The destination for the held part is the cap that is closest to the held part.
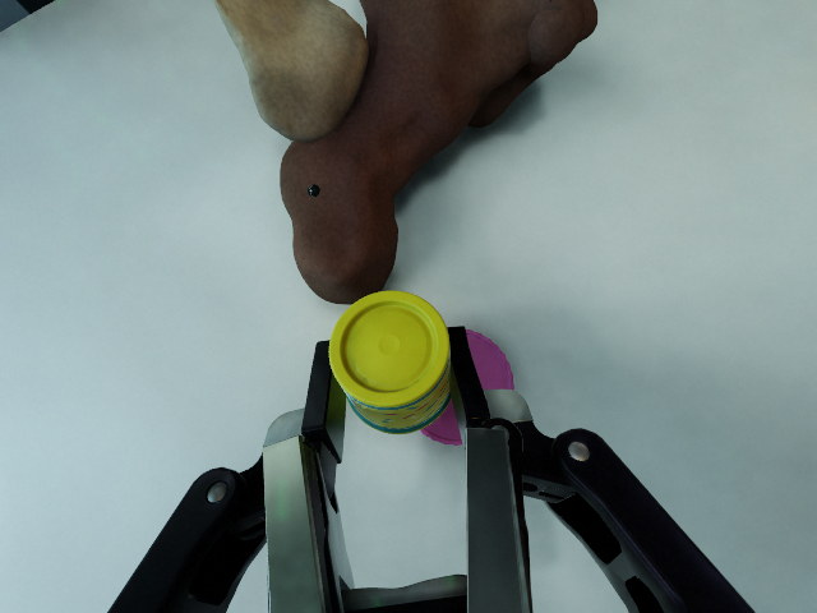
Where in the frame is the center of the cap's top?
(457, 385)

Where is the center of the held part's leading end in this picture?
(400, 376)

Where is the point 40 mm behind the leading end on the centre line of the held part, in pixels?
(391, 350)

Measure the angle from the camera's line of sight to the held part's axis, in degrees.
13°

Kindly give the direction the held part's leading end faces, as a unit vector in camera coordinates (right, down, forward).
[0.05, 0.40, 0.91]

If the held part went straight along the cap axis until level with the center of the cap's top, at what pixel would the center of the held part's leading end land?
(399, 376)

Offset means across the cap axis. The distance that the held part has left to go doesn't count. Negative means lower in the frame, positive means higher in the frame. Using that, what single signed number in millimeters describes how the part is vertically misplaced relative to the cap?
+4 mm

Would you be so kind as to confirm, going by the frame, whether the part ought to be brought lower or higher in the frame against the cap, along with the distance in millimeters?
Lower, 4 mm

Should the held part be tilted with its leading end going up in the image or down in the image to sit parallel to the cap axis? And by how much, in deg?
Up, 14°

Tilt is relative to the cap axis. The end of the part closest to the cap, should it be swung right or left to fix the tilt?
It should be swung left.
